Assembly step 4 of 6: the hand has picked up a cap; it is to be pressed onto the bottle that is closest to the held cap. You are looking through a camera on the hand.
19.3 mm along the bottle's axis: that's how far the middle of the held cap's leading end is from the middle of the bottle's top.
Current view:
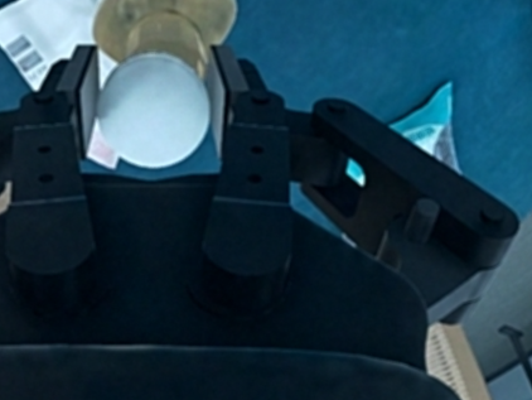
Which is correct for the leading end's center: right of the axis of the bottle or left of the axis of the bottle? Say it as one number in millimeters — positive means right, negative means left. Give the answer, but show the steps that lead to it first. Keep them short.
Leading end at (153, 104), bottle at (165, 73)
Gap along the axis ≈ 19.3 mm
Pushed straight on, it lands at (153, 74)
Its miss has a component of 11.8 px left
Scale that way ≈ 2.59 px/mm
Offset = 11.8 / 2.59 = 4.6 mm
Final answer: -4.6
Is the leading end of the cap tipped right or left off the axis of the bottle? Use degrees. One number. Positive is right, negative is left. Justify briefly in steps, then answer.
Leading end at (153, 104)
10 mm back along its center line: (153, 108)
If it were straight, that would be at (153, 122)
The difference has a component of 0.2 px right
At about 3.0 px/mm, that's 0.2 / 3.0 = 0.1 mm
Its tail end leans asin(0.1 / 10) = 1° that way, so its leading end points left
Final answer: -1
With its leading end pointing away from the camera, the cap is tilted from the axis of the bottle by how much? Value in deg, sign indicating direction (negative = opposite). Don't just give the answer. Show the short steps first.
Leading end at (153, 104)
10 mm back along its center line: (153, 108)
If it were straight, that would be at (153, 122)
The difference has a component of 11.3 px toward the camera
At about 2.35 px/mm, that's 11.3 / 2.35 = 4.8 mm
Its tail end leans asin(4.8 / 10) = 29° that way, so its leading end points away from the camera
Final answer: 29
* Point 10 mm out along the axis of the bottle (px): (165, 88)
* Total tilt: 29°
